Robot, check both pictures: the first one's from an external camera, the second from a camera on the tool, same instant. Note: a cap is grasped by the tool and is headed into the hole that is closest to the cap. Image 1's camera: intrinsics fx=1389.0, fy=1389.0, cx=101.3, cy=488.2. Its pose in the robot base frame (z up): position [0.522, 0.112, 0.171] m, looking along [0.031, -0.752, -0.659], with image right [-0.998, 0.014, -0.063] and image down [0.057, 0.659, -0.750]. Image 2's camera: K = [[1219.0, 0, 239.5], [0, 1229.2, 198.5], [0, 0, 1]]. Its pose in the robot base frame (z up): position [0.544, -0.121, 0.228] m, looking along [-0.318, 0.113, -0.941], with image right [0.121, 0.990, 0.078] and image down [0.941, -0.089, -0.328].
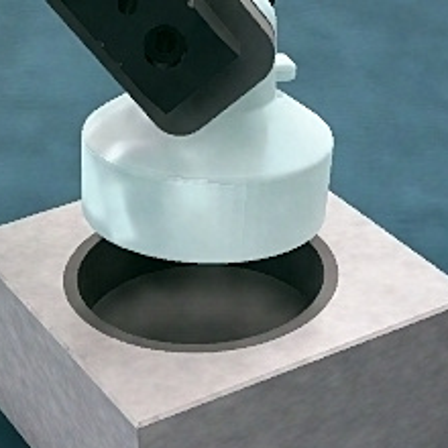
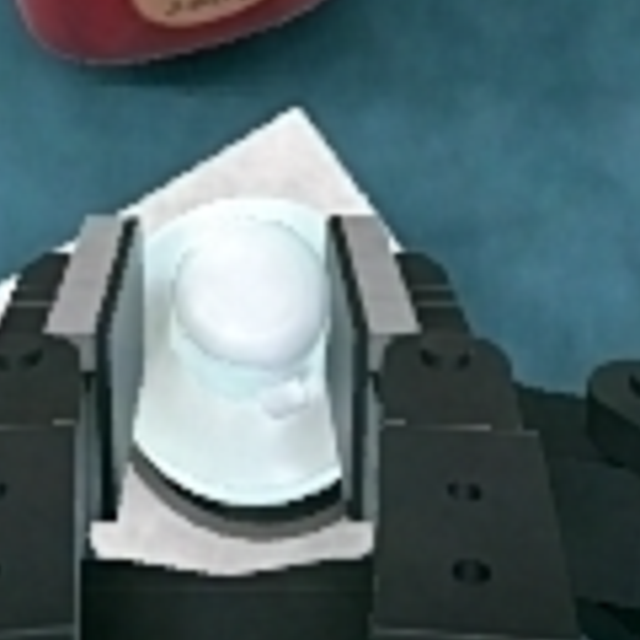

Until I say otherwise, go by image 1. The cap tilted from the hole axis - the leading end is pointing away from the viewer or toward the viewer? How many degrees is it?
Toward, 6 deg

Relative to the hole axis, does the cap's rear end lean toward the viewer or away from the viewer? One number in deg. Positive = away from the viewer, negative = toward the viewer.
+6

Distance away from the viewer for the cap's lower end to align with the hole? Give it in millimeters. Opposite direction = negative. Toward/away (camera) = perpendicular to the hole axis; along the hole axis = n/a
-2.2

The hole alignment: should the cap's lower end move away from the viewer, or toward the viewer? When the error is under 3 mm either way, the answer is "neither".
neither

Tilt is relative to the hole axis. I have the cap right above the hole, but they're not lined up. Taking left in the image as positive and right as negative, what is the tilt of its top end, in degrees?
-4°

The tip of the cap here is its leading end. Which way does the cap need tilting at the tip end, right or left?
Right
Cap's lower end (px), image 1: (202, 210)
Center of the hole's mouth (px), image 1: (199, 272)
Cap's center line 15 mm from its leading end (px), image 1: (207, 126)
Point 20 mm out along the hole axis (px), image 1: (197, 170)
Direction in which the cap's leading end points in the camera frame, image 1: [-0.01, 0.81, 0.58]
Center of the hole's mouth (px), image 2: (262, 381)
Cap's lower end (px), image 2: (254, 362)
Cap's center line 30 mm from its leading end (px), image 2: (251, 300)
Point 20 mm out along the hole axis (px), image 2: (275, 354)
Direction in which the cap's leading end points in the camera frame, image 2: [0.03, 0.38, 0.92]
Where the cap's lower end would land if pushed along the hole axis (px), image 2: (248, 377)
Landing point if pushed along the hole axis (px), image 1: (203, 265)

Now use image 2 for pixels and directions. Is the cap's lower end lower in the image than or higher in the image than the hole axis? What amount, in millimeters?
Higher, 0.6 mm
